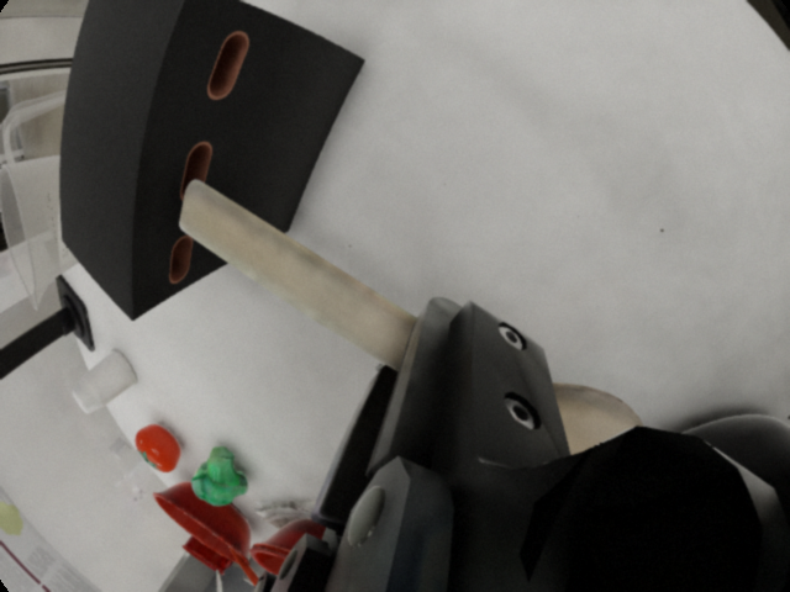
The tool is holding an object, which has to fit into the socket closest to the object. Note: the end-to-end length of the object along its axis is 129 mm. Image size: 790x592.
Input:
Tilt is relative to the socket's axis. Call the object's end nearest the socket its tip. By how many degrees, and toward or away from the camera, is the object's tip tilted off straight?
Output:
3 degrees, toward the camera.

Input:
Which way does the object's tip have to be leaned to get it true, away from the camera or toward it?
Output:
Away

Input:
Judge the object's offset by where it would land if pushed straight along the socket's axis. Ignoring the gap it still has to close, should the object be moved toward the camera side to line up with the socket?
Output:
No

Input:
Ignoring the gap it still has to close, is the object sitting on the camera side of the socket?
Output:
Yes

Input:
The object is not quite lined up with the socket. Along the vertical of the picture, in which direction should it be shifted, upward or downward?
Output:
Upward
